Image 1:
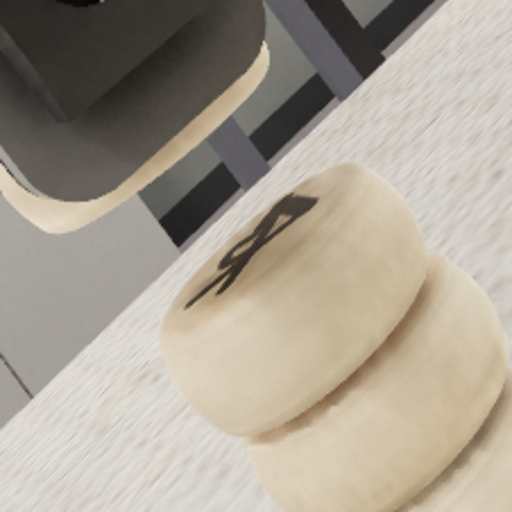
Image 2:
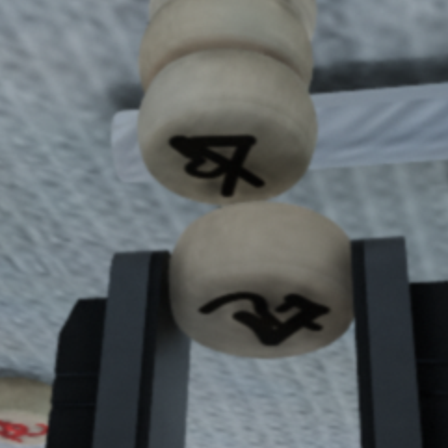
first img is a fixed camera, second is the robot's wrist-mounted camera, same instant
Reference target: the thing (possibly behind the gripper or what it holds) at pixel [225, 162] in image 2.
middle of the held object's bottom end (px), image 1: (166, 148)
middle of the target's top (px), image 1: (257, 243)
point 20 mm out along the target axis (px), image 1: (125, 66)
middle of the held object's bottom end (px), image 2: (264, 247)
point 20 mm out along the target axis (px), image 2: (218, 287)
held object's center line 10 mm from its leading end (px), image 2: (262, 312)
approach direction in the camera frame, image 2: [0.06, -0.86, 0.51]
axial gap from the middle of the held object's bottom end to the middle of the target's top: 12.6 mm
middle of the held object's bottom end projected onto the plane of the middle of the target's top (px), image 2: (266, 171)
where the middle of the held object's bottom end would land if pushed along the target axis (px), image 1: (253, 265)
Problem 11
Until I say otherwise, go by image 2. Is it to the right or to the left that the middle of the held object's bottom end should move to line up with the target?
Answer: left
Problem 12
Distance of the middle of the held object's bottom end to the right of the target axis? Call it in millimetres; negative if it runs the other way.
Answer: 5.7
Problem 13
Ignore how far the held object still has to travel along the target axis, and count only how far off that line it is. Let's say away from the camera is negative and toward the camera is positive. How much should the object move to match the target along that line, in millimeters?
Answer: +1.6 mm
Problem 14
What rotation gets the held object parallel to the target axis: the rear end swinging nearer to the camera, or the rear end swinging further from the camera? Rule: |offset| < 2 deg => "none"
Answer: none
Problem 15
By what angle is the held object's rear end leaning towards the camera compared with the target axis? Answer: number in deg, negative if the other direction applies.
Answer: 1
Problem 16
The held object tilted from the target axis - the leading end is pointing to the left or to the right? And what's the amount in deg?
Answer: 0 deg
